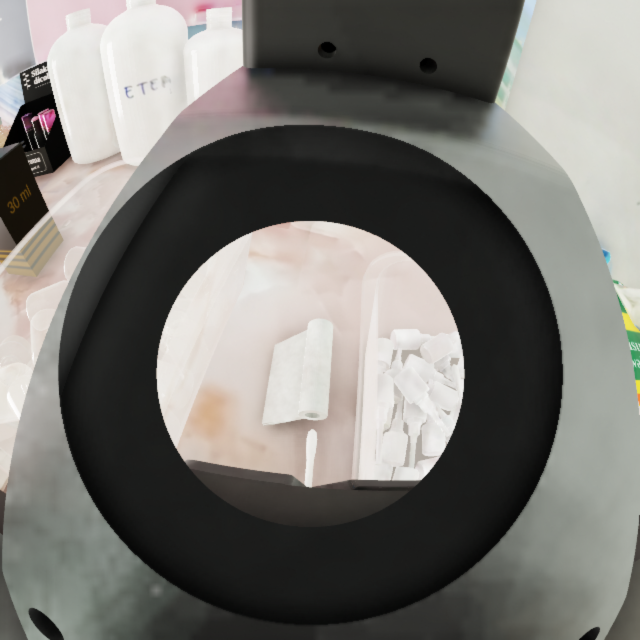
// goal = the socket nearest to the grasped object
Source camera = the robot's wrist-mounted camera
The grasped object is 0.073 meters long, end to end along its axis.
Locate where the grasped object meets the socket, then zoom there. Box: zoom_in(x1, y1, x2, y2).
zoom_in(230, 380, 360, 510)
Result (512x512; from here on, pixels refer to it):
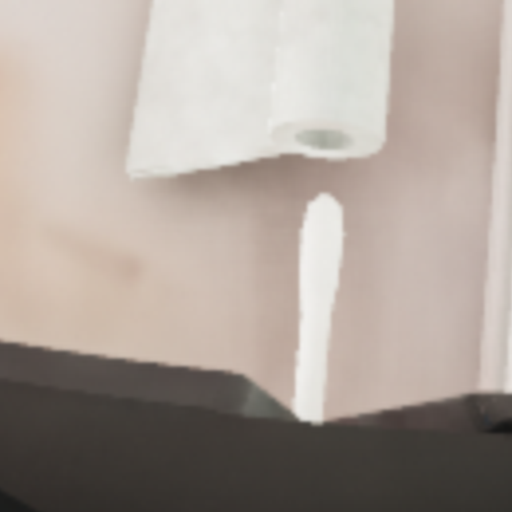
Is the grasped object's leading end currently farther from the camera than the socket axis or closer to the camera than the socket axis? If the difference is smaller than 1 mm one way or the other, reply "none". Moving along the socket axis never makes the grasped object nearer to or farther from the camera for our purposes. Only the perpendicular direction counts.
closer
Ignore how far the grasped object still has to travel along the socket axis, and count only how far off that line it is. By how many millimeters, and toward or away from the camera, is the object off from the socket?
4.8 mm toward the camera.
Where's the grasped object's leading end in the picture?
x=325, y=196
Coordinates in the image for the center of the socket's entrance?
x=326, y=139
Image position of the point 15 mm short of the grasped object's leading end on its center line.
x=314, y=335
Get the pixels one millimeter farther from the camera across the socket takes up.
3.0
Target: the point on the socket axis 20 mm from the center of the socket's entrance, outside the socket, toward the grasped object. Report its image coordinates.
x=310, y=315
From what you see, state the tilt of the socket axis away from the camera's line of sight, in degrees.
71
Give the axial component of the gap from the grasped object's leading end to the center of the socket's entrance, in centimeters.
0.80
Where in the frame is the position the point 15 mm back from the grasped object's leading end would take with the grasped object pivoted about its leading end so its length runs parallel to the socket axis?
x=313, y=334
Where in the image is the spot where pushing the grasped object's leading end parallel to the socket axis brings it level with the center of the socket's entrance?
x=331, y=125
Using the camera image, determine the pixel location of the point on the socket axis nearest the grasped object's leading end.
x=320, y=208
